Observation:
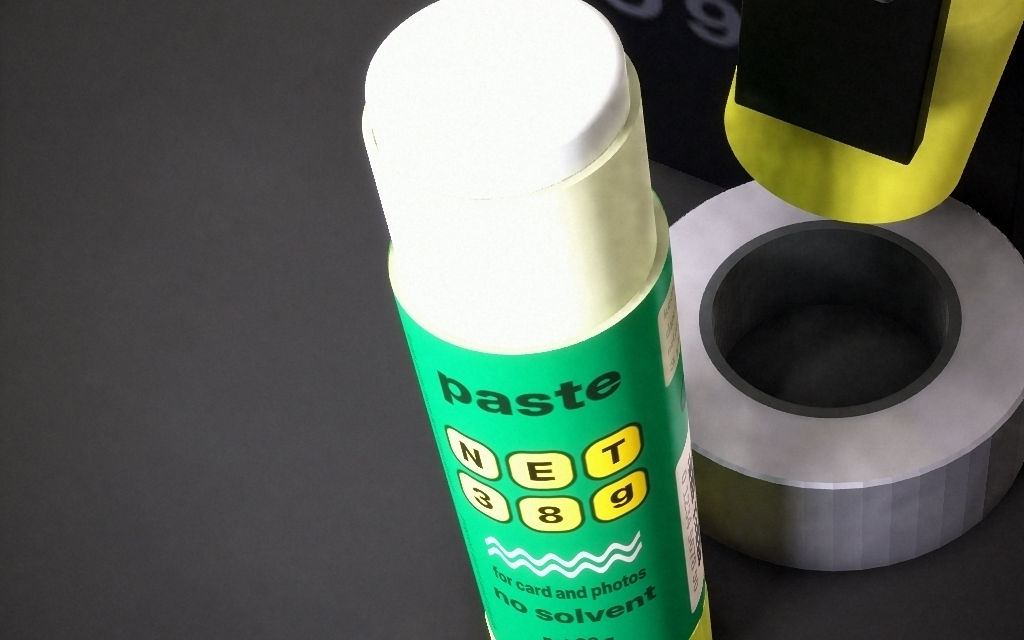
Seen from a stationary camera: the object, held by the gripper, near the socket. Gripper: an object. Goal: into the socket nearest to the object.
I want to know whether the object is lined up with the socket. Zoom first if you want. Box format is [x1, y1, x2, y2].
[484, 0, 1024, 540]
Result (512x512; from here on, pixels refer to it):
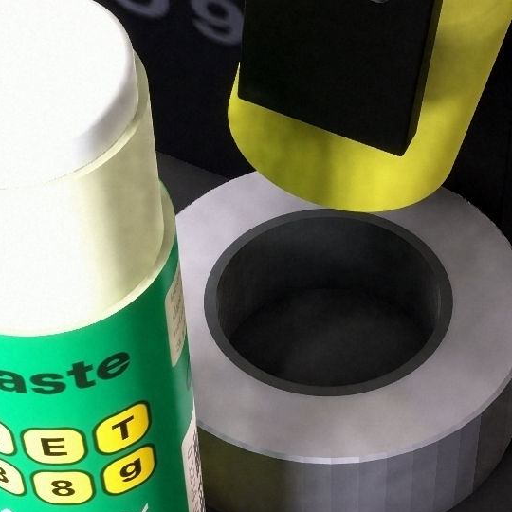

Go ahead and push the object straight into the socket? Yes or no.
No. Swing the object's top 13° left, pivoting on its lower end. Shift the object 2 mm left and 2 mm away from the camera. Then slide it straight in.

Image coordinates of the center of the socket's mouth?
(326,298)

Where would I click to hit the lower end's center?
(341,128)

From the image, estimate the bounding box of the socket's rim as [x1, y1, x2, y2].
[215, 216, 440, 386]

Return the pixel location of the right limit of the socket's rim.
(440,298)

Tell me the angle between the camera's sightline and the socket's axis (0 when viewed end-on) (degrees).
40°

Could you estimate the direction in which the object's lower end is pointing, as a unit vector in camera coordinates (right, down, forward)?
[-0.10, 0.64, 0.76]

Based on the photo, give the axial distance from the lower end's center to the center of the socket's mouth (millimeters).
38 mm

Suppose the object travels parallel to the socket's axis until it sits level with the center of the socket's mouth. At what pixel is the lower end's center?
(339,309)
